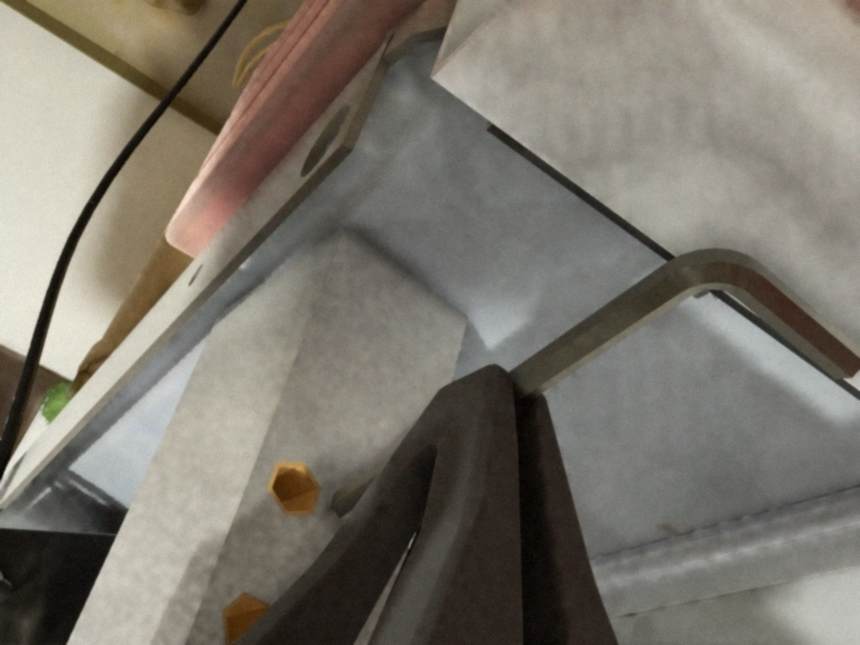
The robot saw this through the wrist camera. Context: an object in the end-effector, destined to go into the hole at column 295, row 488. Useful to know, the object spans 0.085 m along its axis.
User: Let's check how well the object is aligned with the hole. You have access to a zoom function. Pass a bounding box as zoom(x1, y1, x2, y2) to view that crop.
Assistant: zoom(210, 370, 420, 580)
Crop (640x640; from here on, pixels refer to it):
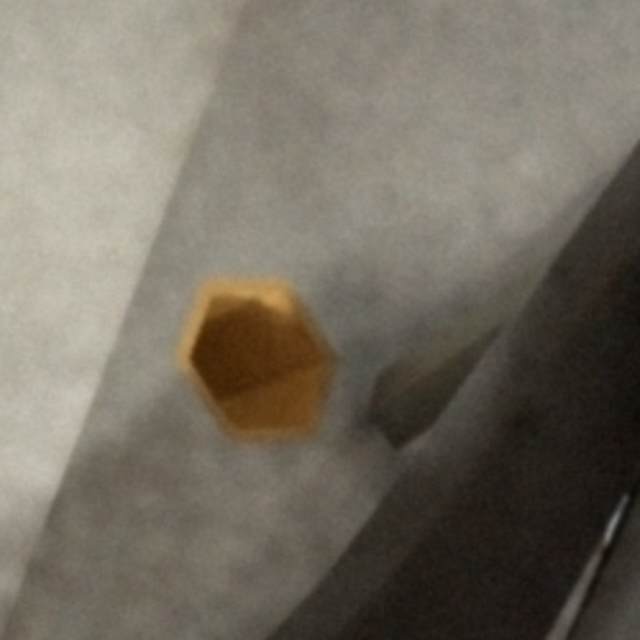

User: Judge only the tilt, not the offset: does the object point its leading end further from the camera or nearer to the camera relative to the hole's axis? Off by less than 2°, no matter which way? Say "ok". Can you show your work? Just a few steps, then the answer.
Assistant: Leading end at (403, 413)
10 mm back along its center line: (507, 345)
If it were straight, that would be at (506, 376)
The difference has a component of 14.1 px further from the camera
At about 13.85 px/mm, that's 14.1 / 13.85 = 1.0 mm
Its back end leans asin(1.0 / 10) = 6° that way, so its leading end points nearer to the camera
So: Nearer

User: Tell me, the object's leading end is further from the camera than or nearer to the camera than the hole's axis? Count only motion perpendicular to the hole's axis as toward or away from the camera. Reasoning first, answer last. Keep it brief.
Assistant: Leading end at (403, 413), hole at (259, 359)
Gap along the axis ≈ 1.1 mm
Pushed straight in, it lands at (392, 417)
Its miss has a component of 106.4 px further from the camera
Scale that way ≈ 14.21 px/mm
Offset = 106.4 / 14.21 = 7.5 mm
So: Further
